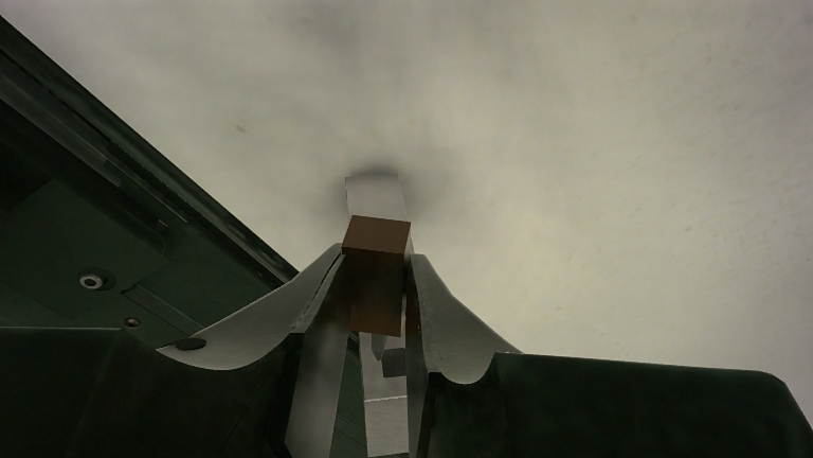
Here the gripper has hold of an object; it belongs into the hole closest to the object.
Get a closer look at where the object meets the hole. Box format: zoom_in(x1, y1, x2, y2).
zoom_in(320, 270, 430, 380)
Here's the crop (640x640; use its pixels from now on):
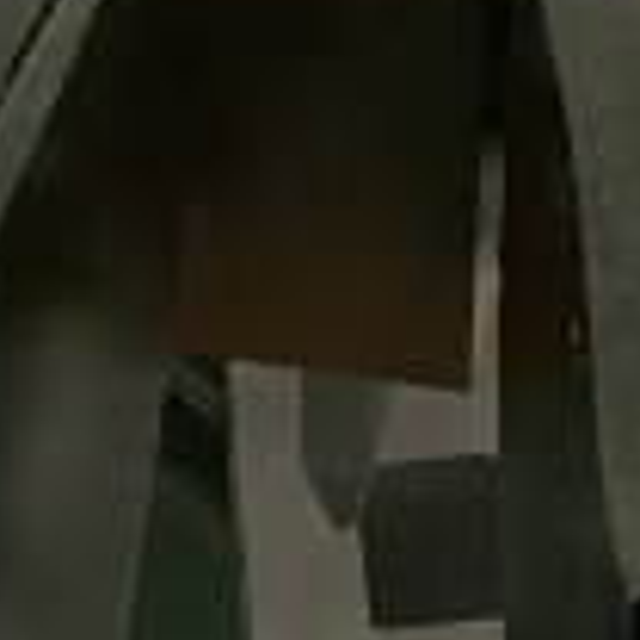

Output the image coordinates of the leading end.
(347, 504)

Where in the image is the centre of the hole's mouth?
(435, 539)

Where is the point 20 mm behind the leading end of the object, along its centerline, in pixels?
(346, 275)

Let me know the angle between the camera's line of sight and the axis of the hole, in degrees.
35

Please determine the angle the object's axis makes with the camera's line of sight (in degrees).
35

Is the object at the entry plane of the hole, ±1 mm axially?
No

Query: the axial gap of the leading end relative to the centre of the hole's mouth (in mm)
3.3

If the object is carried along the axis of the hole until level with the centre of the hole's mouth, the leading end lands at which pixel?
(348, 538)

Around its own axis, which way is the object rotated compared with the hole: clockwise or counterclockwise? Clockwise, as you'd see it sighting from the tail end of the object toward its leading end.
Clockwise

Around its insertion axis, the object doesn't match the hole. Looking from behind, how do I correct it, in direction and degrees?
Counter-clockwise by 16°

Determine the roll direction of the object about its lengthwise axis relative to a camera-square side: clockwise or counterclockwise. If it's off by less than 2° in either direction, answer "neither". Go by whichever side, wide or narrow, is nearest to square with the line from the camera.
Clockwise
